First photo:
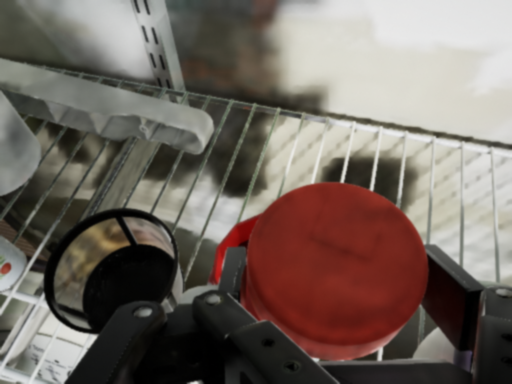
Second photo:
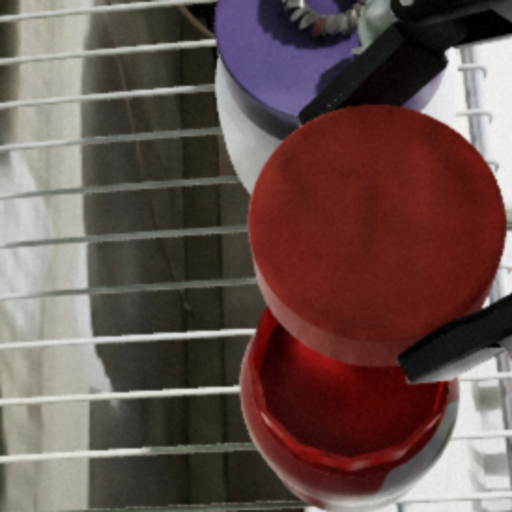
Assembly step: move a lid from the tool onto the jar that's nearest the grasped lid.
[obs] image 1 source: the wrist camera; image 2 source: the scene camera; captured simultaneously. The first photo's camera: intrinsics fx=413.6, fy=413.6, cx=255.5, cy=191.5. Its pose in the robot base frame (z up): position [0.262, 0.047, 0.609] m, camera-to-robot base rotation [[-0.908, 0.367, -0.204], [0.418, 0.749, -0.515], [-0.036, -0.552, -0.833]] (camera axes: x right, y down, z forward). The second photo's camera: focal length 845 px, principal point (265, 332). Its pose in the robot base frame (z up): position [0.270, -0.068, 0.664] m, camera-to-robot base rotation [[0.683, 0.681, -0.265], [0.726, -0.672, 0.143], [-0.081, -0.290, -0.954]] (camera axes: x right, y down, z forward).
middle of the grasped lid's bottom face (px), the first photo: (328, 276)
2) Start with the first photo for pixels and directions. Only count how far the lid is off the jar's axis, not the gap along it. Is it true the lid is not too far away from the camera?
Yes
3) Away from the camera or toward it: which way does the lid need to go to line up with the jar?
away
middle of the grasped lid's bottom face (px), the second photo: (372, 252)
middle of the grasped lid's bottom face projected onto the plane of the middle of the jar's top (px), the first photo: (323, 294)
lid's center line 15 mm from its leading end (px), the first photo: (333, 261)
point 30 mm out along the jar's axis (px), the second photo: (351, 328)
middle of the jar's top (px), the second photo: (349, 359)
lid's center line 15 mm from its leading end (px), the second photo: (375, 228)
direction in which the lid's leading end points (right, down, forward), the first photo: [0.03, 0.55, 0.83]
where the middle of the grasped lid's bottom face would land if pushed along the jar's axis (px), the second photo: (370, 278)
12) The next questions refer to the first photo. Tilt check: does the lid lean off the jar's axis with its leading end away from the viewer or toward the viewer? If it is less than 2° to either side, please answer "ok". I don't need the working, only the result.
ok
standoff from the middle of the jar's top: 20.2 mm
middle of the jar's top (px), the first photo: (275, 265)
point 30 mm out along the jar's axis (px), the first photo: (275, 234)
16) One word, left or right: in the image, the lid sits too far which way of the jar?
right
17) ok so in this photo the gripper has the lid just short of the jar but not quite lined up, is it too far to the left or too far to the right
too far to the right
